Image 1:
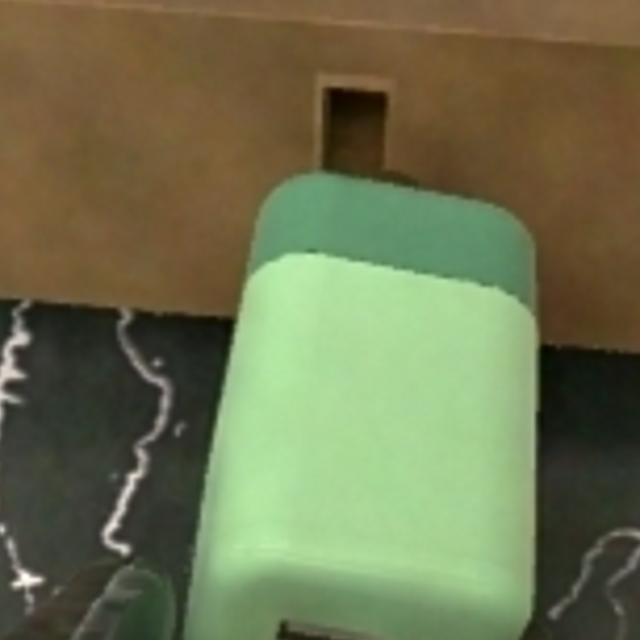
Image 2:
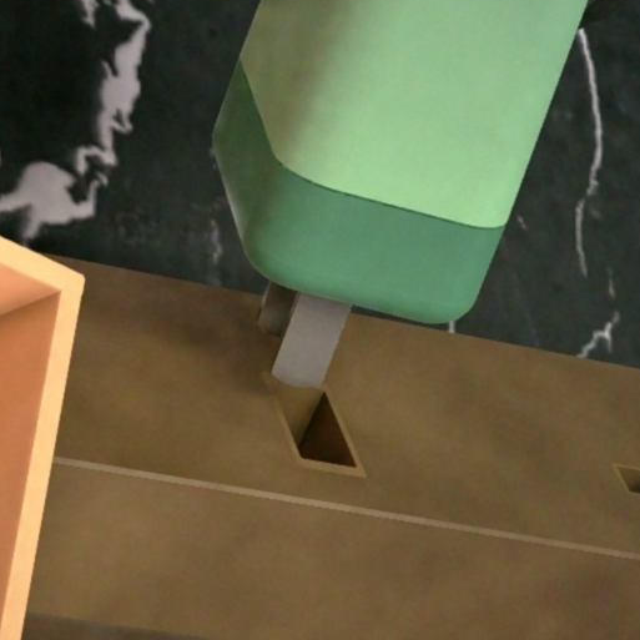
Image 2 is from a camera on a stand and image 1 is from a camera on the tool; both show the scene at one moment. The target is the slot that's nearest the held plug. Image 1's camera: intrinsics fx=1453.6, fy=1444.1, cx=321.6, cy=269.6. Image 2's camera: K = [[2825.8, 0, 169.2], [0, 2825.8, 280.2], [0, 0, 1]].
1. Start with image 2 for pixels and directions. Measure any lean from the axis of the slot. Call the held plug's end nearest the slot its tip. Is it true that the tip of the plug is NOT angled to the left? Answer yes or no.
yes
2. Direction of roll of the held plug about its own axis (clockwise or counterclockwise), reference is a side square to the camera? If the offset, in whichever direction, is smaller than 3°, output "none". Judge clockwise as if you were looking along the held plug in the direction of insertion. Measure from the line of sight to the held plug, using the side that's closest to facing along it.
Counterclockwise
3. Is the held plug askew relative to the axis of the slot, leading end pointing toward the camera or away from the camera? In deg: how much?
Toward, 6.1°
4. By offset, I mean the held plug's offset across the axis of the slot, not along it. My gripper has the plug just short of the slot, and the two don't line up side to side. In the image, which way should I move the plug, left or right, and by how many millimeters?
Right, 6.1 mm
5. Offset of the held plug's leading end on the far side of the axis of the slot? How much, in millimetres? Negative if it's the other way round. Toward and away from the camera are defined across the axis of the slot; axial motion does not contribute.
4.0
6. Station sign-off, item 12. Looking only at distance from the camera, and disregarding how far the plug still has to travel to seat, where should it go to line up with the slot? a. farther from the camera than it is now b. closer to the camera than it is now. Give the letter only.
b
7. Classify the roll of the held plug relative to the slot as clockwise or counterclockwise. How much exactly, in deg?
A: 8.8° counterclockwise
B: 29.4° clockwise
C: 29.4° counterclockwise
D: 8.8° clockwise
D
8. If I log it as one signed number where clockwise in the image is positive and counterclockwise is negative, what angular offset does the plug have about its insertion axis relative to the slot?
8.8°
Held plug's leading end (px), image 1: (378, 215)
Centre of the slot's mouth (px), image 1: (352, 146)
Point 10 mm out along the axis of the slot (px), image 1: (345, 196)
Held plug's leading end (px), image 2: (284, 359)
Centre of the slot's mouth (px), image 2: (313, 423)
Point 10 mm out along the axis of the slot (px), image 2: (345, 354)
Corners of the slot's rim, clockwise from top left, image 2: (269, 380), (324, 390), (357, 468), (301, 458)
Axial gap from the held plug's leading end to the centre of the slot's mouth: 4.0 mm
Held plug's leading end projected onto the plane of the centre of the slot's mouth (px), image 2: (272, 386)
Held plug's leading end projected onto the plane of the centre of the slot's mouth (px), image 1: (380, 195)
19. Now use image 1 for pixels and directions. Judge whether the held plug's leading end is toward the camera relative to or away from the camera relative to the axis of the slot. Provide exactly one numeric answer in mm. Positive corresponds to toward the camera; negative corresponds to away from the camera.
-6.2
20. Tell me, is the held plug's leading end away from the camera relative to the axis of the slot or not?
Yes
